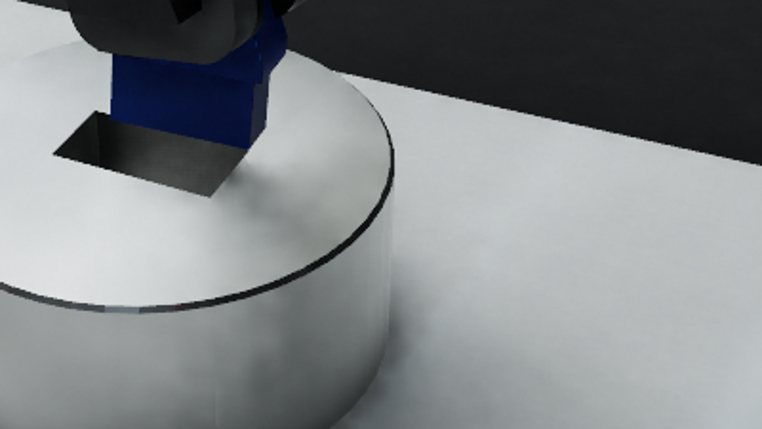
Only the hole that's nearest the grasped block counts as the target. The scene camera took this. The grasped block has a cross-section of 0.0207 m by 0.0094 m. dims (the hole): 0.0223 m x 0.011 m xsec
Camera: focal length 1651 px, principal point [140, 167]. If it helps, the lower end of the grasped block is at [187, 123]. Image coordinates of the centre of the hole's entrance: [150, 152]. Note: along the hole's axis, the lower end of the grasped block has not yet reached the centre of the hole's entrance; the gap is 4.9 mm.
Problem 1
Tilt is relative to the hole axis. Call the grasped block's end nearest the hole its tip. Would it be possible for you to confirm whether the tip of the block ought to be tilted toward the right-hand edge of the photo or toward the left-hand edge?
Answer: It ought to be tilted toward the right-hand edge.
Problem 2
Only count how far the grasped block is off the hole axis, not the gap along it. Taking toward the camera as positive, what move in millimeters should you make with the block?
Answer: -1.4 mm
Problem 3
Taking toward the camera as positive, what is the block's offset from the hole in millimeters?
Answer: 1.4 mm
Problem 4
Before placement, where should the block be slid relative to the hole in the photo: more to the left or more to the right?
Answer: It should be slid more to the left.
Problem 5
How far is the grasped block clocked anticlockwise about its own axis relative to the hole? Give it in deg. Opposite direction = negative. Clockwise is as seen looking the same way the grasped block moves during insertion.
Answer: 7
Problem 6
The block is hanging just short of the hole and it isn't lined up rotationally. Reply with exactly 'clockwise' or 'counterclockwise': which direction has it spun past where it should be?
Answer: counterclockwise
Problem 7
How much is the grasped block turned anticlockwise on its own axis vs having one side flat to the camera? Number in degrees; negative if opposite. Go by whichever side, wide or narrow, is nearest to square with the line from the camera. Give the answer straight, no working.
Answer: -19
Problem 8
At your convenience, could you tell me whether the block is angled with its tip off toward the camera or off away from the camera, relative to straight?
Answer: Toward
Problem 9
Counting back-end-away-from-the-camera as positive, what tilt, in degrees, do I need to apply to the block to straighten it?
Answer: -6 degrees
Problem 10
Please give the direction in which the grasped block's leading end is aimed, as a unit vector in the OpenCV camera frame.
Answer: [-0.04, 0.87, 0.48]
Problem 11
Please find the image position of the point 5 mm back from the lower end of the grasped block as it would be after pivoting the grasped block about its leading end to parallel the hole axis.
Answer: [186, 89]
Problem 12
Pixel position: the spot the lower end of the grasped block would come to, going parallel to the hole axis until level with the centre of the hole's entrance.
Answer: [189, 156]
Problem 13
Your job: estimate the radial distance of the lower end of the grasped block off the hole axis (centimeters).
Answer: 0.50
